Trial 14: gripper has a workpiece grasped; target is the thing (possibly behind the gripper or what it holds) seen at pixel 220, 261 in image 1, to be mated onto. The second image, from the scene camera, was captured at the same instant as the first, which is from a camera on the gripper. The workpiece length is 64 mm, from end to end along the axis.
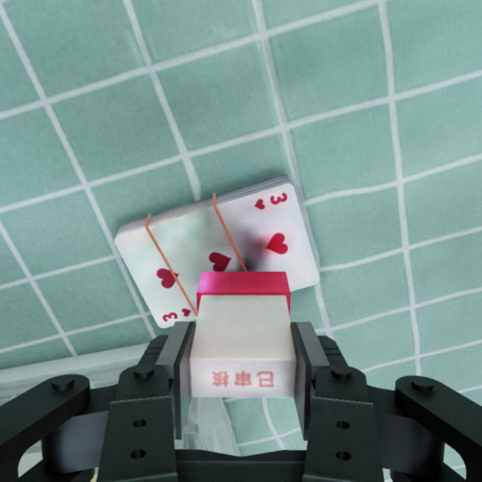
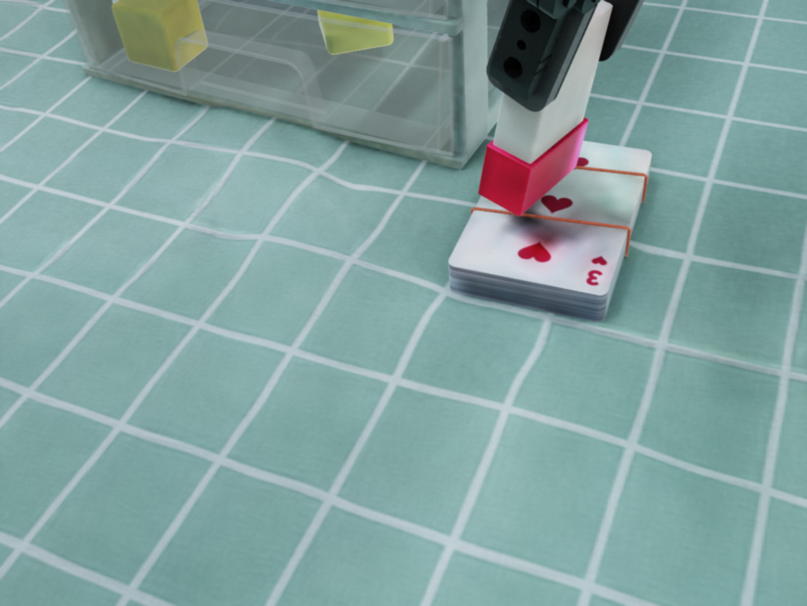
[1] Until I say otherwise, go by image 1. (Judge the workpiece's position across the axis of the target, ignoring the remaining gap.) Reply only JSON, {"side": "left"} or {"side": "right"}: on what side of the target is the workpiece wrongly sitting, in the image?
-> {"side": "right"}

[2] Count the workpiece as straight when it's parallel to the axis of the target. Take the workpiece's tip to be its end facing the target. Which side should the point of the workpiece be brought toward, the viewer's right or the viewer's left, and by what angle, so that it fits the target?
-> The viewer's left, 3.3°

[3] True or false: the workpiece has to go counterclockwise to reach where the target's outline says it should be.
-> True.

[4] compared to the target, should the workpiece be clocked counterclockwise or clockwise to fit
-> counterclockwise

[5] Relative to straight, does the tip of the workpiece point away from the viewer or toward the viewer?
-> away

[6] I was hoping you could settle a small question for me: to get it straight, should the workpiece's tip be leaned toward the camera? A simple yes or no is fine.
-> Yes

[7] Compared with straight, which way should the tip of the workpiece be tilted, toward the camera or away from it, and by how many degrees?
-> Toward the camera, 8.3°

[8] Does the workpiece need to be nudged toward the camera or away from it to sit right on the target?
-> Toward it
